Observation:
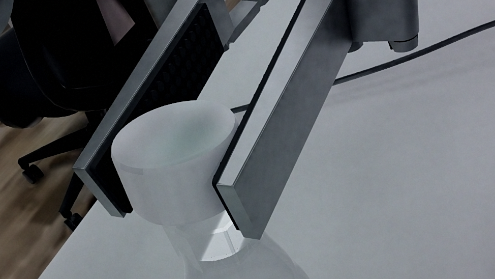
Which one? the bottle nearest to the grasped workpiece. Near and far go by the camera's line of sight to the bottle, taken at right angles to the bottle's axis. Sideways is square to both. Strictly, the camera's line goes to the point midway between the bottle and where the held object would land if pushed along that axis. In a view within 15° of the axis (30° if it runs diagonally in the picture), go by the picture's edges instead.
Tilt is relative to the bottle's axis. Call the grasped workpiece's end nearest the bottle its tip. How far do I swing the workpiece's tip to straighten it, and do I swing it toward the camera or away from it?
6°, away from the camera
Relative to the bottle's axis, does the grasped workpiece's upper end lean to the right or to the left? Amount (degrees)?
5° right
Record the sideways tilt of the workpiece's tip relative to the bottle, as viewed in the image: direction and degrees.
Left, 5°
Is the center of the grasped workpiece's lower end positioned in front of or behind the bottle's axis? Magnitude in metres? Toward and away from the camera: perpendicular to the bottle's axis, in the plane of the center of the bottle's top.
0.0002 m in front
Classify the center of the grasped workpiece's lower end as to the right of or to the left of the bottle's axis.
left
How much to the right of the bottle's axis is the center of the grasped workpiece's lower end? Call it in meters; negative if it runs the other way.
-0.0023
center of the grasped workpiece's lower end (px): x=191, y=188
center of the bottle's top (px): x=206, y=200
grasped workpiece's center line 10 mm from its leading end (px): x=182, y=158
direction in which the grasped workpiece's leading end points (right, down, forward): [0.19, 0.79, 0.58]
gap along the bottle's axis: 0.0064 m
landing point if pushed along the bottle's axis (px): x=199, y=204
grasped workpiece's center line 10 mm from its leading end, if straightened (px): x=179, y=161
